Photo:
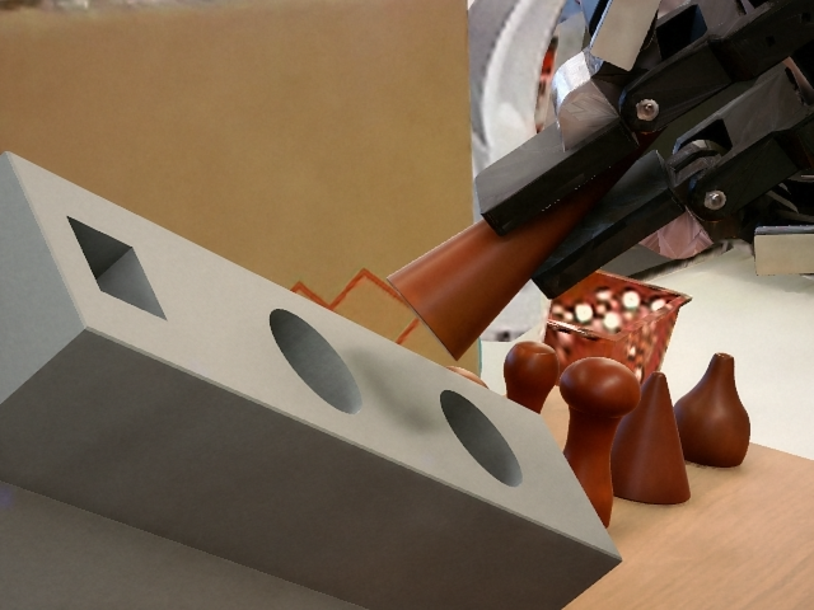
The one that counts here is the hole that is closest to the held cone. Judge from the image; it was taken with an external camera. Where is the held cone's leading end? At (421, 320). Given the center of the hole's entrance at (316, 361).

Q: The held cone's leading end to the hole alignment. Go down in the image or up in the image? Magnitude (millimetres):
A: 8.2 mm up
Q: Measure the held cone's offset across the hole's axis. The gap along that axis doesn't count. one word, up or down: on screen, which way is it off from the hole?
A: down
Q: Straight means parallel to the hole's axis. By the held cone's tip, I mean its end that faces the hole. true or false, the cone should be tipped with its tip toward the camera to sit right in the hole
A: false
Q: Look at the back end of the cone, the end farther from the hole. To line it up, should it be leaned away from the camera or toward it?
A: Toward it
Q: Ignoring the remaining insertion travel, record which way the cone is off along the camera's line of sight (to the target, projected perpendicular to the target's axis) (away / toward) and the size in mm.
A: Away, 17.1 mm
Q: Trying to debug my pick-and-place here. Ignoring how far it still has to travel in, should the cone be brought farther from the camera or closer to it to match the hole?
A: Closer
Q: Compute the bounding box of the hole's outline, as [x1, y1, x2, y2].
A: [269, 309, 361, 414]
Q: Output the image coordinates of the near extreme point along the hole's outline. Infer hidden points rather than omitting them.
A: (298, 375)
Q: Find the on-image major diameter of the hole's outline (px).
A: 133
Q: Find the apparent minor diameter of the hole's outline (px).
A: 44
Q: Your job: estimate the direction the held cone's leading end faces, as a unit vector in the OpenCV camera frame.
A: [-0.77, 0.64, -0.02]
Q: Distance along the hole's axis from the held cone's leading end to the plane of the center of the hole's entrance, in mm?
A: 19.5 mm
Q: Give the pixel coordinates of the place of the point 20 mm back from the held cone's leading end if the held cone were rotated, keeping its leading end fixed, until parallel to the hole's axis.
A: (486, 264)
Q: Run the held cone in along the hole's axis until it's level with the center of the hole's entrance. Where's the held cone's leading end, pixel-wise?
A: (358, 372)
